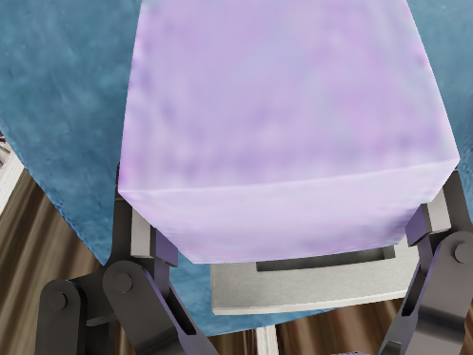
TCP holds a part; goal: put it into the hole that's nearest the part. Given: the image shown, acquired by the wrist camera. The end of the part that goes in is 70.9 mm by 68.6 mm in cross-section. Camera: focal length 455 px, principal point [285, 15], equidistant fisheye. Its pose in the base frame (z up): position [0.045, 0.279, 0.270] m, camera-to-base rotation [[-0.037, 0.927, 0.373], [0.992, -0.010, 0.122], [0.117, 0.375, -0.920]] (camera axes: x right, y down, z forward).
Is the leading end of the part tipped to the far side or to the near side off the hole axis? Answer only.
Far side

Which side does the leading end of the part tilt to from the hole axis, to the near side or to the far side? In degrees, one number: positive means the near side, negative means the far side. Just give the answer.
-2.9

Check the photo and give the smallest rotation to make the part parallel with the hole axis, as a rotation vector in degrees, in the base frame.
[-3, 0, -7]

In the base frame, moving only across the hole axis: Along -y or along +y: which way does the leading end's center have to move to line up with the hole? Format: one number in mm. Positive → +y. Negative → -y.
25.7

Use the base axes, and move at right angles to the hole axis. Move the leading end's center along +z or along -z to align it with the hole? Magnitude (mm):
10.0 mm -z

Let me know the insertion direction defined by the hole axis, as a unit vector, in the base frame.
[0.90, 0.00, -0.43]

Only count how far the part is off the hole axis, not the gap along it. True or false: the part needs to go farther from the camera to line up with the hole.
True
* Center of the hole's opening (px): [320, 204]
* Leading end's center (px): [287, 168]
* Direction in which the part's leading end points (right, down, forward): [0.05, 0.67, 0.74]
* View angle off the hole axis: 20.8°
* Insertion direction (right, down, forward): [-0.08, 0.67, 0.73]
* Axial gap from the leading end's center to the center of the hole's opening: 79.2 mm
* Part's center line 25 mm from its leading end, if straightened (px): [294, 138]
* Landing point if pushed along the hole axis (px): [274, 226]
